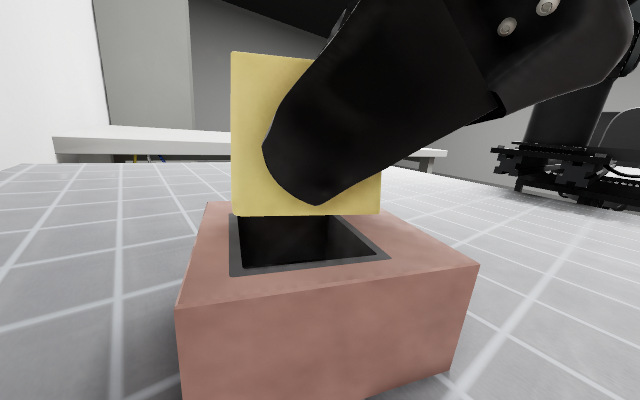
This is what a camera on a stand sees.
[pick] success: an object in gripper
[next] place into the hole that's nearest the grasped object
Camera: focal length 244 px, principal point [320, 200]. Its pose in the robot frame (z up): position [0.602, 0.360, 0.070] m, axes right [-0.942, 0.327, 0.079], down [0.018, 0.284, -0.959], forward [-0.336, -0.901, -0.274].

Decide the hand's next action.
Tilt the object's top 3 degrees right and 11 degrees toward the camera, pivoting on its lower end. Roll it 8 degrees counterclockwise, as seen from its top. Shift the object 1.6 mm away from the camera. Then push it straight in.
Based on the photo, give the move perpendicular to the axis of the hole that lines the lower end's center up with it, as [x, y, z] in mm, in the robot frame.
[-0.3, -1.6, 0.0]
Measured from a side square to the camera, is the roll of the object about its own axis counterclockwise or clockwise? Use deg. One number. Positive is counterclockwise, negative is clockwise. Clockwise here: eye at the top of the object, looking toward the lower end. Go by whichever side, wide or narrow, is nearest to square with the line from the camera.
7
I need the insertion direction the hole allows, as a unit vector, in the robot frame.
[0.00, 0.00, -1.00]
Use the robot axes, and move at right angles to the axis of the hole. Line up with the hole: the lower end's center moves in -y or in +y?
-y
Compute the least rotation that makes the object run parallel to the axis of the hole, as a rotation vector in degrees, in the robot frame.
[-12, 0, 0]
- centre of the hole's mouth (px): [298, 232]
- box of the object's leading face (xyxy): [228, 201, 380, 217]
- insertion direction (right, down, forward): [-0.08, 0.96, 0.27]
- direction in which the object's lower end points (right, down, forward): [-0.01, 1.00, 0.09]
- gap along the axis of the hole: 8.9 mm
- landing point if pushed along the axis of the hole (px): [298, 234]
